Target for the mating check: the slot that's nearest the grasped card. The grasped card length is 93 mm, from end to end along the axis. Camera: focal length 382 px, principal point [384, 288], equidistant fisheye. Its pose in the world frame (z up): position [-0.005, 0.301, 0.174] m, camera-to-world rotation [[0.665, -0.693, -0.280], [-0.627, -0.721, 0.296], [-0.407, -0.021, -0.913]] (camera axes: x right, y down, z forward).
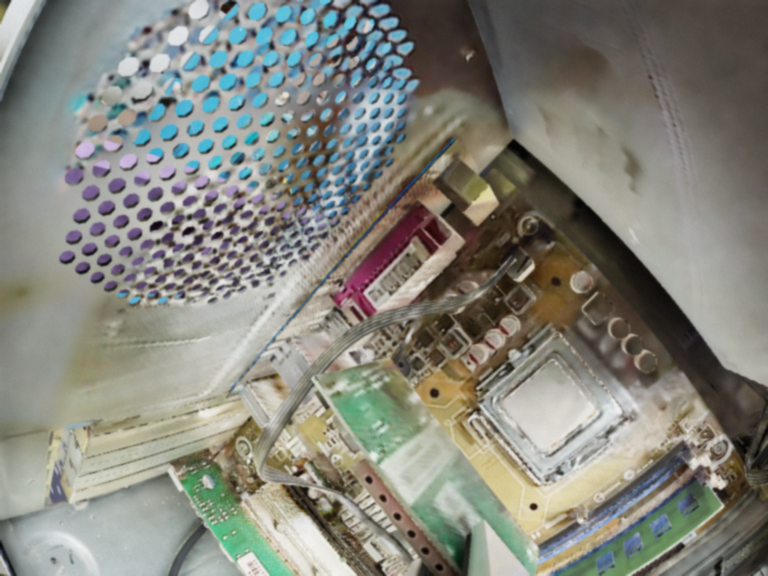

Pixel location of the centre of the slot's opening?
[197, 239]
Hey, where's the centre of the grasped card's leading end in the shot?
[348, 373]
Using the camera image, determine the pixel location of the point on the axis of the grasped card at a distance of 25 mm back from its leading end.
[395, 437]
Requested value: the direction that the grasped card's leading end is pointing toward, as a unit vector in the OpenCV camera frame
[-0.58, -0.75, 0.32]
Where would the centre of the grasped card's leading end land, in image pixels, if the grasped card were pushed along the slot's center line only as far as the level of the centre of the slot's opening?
[249, 238]
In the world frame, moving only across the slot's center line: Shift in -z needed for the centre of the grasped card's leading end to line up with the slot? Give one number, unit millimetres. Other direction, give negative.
-22
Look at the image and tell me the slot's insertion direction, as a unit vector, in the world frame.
[0.00, 1.00, 0.00]
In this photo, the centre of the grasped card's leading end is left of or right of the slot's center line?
Right
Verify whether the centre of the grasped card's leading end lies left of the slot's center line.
No
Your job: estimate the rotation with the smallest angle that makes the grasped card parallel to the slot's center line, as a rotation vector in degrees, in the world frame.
[2, 0, 2]
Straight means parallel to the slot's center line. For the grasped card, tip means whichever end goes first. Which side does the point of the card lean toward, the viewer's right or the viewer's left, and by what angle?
The viewer's right, 3°
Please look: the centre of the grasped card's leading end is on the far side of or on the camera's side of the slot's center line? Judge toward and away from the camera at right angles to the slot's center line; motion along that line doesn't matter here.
Far side
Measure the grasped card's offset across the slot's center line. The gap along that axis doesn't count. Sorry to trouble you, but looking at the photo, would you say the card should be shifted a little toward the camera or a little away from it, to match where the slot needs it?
toward
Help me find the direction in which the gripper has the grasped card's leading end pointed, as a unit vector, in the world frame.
[0.04, 1.00, -0.04]
